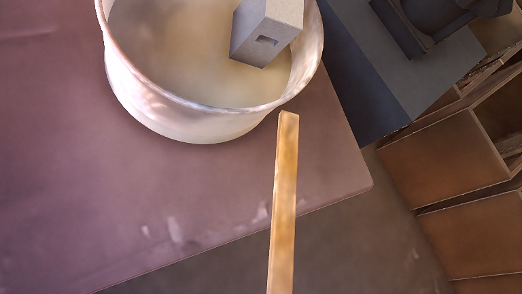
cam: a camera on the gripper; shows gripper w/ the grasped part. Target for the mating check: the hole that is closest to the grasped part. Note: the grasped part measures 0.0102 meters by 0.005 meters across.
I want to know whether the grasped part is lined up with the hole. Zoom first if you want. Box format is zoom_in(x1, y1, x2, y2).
zoom_in(200, 0, 460, 260)
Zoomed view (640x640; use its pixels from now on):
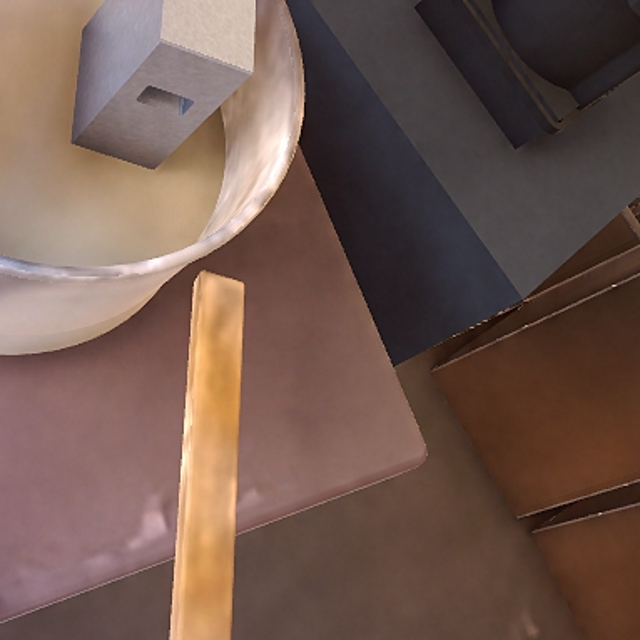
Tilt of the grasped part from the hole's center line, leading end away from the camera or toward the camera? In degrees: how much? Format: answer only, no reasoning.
13 degrees away
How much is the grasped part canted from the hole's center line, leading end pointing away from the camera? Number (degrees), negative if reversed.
13
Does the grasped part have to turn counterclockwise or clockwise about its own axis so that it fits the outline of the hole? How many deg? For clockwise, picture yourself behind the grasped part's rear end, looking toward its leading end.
6 degrees clockwise
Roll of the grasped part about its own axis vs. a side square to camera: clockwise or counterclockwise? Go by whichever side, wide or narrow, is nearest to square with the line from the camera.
Clockwise
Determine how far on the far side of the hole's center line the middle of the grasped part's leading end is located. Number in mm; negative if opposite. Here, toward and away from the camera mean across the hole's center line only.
-9.7
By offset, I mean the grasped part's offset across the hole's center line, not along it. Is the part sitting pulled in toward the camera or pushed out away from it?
Pulled in toward the camera, 9.7 mm.
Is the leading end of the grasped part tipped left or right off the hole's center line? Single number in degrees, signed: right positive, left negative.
1
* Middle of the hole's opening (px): (165, 100)
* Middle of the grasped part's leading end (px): (219, 281)
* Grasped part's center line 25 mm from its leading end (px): (214, 378)
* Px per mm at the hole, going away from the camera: 2.5
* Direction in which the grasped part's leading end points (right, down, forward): [0.07, -0.81, 0.59]
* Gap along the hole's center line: 50.6 mm
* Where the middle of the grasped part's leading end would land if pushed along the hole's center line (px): (228, 79)
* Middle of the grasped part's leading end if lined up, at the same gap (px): (151, 297)
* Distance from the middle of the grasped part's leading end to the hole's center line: 17.2 mm
